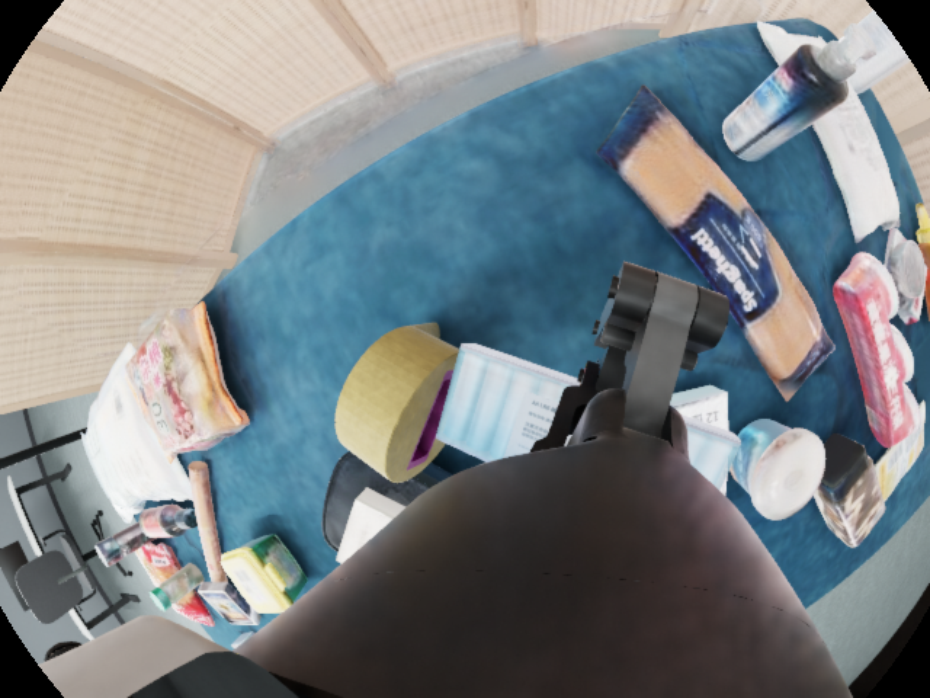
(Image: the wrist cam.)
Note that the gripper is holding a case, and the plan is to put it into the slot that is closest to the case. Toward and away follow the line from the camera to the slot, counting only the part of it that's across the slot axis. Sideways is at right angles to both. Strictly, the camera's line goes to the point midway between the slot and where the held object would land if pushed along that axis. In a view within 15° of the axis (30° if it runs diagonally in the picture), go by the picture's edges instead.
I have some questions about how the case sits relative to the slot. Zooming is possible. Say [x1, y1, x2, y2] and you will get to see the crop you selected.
[300, 200, 660, 560]
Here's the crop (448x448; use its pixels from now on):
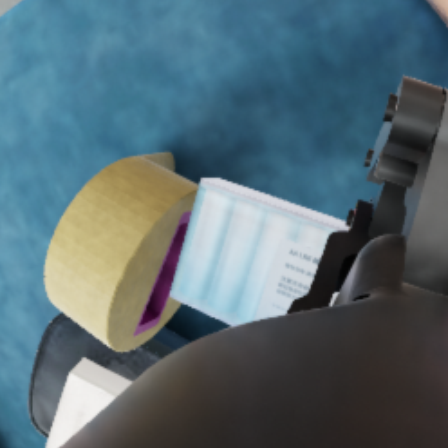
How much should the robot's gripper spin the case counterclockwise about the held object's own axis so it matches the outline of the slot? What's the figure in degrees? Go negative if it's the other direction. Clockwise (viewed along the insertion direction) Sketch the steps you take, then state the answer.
Across its leading end, its midline runs from (175,292) to (207,176)
Matched to the slot, that would run from (174,292) to (208,176)
So it's rolled about 2° counterclockwise
Final answer: -2
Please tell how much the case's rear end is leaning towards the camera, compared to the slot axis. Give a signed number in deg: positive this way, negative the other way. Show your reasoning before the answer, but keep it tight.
If it were straight, the case would be seen about 70° from end-on
It's seen about 65° from end-on
Its rear end leans 70 - 65 = 5° closer to the camera, so its leading end points farther from the camera
Final answer: 5
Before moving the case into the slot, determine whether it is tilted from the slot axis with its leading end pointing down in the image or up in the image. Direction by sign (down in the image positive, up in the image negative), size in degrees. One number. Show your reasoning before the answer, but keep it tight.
Leading end at (191,236)
50 mm back along its center line: (298,279)
If it were straight, that would be at (293,291)
The difference has a component of 12.1 px up in the image
At about 2.51 px/mm, that's 12.1 / 2.51 = 4.8 mm
Its rear end leans asin(4.8 / 50) = 6° that way, so its leading end points down in the image
Final answer: 6
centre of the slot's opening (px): (168,274)
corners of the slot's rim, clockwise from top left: (180,223), (199,220), (159,316), (138,327)
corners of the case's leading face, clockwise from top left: (199,176), (215,176), (184,288), (166,296)
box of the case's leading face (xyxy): [166, 176, 215, 296]
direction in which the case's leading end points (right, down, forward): [-0.85, -0.30, 0.42]
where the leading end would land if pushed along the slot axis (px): (167,223)
